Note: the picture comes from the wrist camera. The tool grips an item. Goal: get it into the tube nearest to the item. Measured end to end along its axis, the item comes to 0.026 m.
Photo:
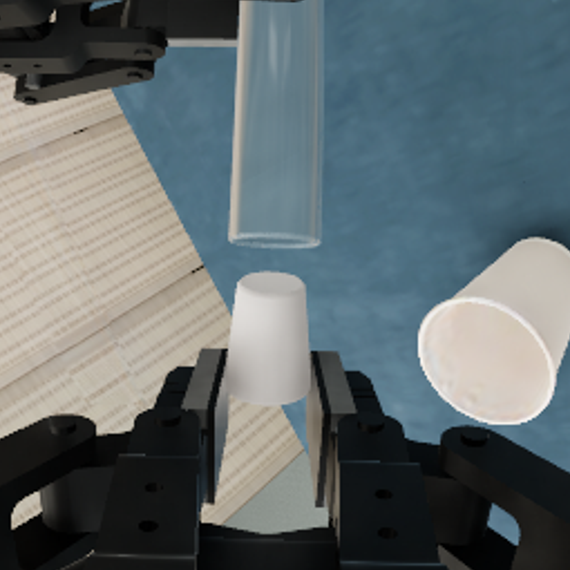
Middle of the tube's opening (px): [274, 243]
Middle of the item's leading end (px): [271, 282]
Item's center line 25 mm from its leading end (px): [267, 380]
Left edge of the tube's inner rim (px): [233, 242]
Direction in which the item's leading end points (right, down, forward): [0.01, -0.96, -0.28]
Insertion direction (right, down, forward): [0.05, -0.99, 0.12]
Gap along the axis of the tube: 8.9 mm
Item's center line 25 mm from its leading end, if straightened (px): [266, 393]
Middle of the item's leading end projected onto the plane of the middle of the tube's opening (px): [272, 242]
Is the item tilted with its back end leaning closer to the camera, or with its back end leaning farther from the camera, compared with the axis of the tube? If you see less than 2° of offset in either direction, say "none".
Farther
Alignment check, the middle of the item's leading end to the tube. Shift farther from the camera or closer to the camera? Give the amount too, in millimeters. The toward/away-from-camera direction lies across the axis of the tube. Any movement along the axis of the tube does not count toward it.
Unclear from this view: probably between 12.0 mm closer and 7.0 mm farther. I'd look again from closer, or from another side.
